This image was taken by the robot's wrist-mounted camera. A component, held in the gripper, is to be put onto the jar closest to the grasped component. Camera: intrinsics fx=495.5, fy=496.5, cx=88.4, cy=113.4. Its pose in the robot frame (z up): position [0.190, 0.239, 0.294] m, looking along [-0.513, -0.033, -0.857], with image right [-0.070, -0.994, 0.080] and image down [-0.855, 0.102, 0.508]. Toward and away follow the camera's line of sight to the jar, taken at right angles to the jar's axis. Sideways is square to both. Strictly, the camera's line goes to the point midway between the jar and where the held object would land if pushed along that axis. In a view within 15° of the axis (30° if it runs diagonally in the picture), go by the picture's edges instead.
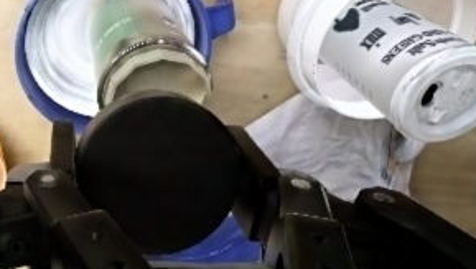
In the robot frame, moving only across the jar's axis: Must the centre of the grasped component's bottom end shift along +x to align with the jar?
no

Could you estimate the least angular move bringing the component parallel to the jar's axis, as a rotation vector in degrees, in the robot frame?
[-1, -20, 0]

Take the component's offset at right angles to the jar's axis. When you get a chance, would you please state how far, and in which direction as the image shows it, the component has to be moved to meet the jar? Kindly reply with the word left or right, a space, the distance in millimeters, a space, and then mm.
right 10 mm

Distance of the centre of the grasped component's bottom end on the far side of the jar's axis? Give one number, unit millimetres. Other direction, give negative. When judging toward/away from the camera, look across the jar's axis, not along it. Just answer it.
-9

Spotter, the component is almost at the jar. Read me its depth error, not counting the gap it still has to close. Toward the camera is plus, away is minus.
+9 mm

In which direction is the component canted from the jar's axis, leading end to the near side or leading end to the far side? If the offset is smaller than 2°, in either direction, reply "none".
far side

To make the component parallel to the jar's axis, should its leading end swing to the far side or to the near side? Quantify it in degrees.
near side, 19°

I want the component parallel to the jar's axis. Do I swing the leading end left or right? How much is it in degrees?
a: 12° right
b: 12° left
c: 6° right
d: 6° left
c

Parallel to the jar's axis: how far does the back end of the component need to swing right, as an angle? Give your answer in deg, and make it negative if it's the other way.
-6
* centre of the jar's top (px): (160, 105)
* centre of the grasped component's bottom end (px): (151, 166)
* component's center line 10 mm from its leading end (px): (157, 176)
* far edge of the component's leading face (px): (179, 232)
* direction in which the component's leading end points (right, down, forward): [-0.06, -0.19, 0.98]
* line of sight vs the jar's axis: 32°
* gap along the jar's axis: 46 mm
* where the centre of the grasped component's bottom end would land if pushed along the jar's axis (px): (129, 97)
